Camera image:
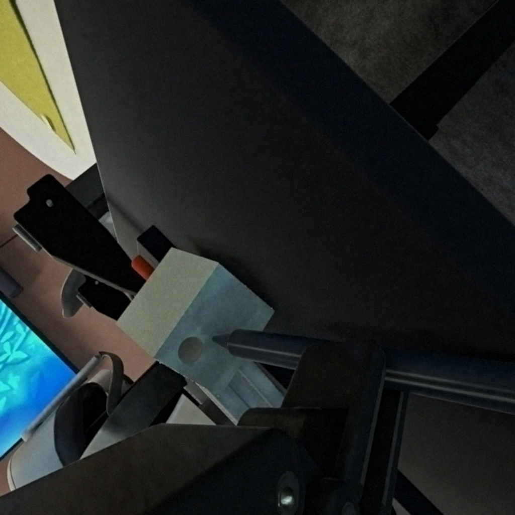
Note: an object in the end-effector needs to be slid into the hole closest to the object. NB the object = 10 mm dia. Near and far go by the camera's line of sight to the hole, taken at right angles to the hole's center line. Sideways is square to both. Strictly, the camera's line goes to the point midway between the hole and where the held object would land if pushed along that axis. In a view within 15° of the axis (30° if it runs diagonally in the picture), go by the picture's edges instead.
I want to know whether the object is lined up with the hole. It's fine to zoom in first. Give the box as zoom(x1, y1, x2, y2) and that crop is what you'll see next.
zoom(150, 270, 310, 430)
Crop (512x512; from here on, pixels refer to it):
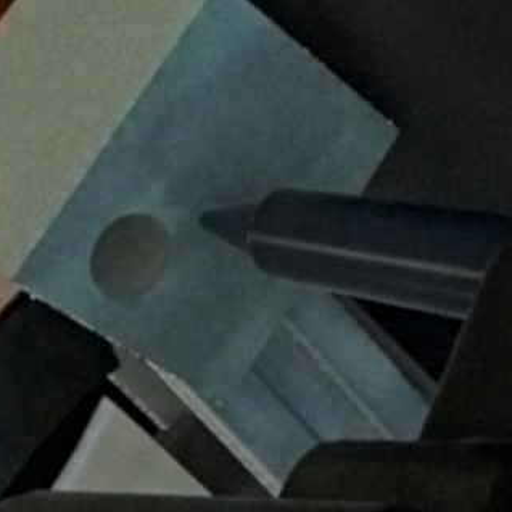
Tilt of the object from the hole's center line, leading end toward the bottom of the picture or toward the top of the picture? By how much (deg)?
13° down
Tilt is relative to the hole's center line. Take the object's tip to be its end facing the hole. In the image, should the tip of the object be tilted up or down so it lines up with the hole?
up
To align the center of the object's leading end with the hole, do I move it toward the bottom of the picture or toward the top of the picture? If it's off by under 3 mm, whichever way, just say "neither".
down
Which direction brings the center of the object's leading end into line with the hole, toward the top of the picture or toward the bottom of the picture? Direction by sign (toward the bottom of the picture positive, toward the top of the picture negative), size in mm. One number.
8.2
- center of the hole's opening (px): (131, 256)
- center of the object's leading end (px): (203, 219)
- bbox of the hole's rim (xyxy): [90, 213, 170, 299]
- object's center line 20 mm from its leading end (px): (318, 238)
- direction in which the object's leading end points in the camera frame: [-0.69, 0.04, 0.73]
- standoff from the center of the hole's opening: 9.4 mm
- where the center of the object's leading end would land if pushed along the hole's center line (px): (165, 196)
